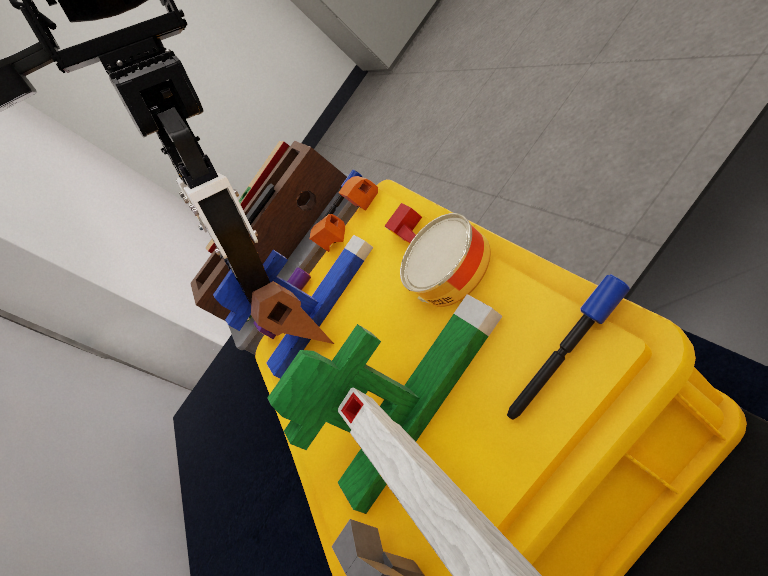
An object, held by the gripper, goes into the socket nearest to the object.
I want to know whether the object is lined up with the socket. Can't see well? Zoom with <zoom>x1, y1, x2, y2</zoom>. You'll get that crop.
<zoom>220, 280, 450, 510</zoom>
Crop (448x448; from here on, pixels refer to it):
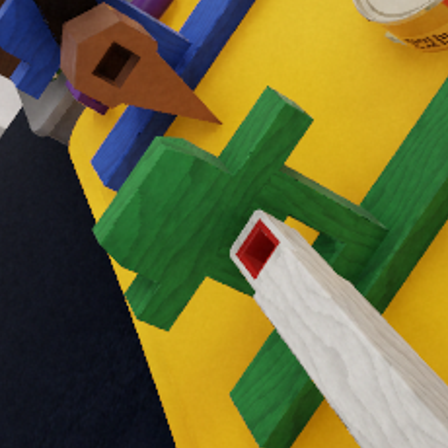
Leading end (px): (258, 237)
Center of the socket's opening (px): (116, 65)
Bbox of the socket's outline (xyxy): [91, 41, 141, 89]
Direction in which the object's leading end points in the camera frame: [-0.37, -0.19, 0.91]
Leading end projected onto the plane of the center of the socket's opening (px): (117, 64)
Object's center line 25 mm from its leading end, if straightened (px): (289, 275)
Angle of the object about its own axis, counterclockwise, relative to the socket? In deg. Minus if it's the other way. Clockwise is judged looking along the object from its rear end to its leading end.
-1
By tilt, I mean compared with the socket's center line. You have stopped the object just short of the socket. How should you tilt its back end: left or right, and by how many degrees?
Right, 4°
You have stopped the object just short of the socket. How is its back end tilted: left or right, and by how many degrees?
Left, 4°
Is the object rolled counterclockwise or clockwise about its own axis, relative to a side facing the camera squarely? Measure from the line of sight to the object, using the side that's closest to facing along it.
Counterclockwise
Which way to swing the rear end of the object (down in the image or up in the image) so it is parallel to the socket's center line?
Down
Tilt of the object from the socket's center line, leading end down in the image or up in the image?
Down
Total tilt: 8°
